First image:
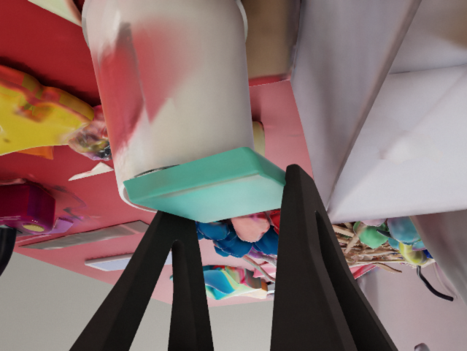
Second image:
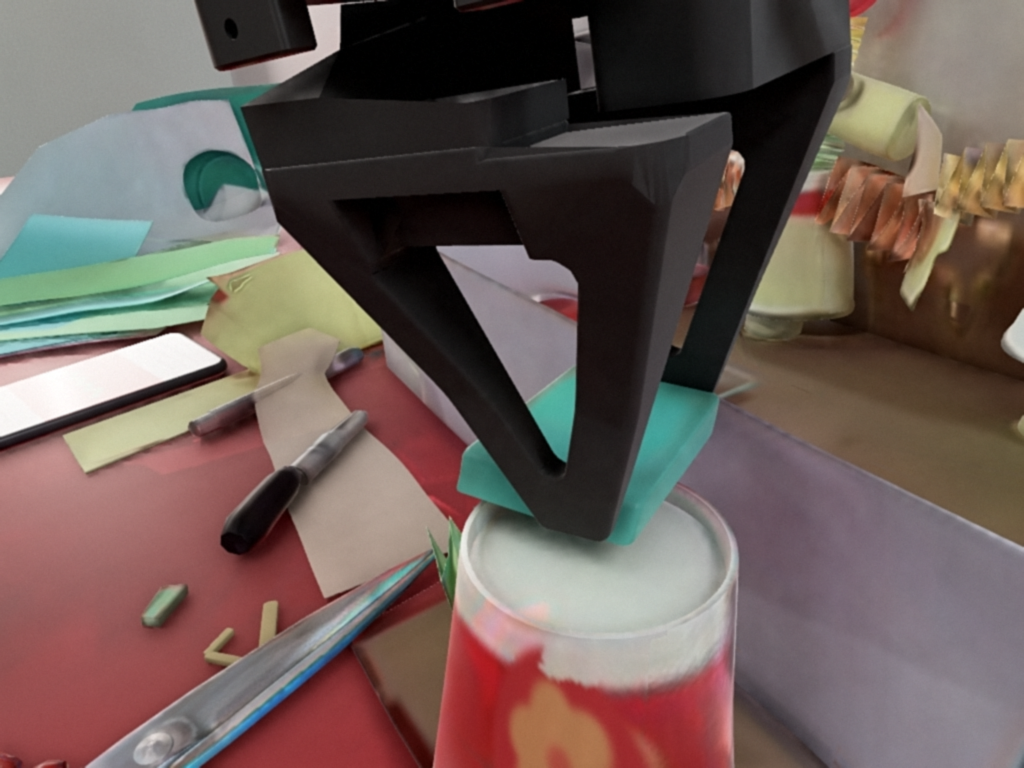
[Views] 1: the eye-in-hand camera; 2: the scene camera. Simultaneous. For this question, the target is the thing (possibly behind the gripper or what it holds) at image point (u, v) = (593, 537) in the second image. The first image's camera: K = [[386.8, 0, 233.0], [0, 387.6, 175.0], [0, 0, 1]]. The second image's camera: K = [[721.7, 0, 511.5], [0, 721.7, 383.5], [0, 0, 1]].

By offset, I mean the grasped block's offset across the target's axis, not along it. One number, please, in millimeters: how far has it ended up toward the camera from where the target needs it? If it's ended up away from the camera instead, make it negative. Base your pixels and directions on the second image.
-22.2 mm
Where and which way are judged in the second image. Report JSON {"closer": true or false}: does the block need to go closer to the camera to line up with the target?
{"closer": true}
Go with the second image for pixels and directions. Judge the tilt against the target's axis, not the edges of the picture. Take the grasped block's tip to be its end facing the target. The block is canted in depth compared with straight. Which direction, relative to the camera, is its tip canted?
Away from the camera
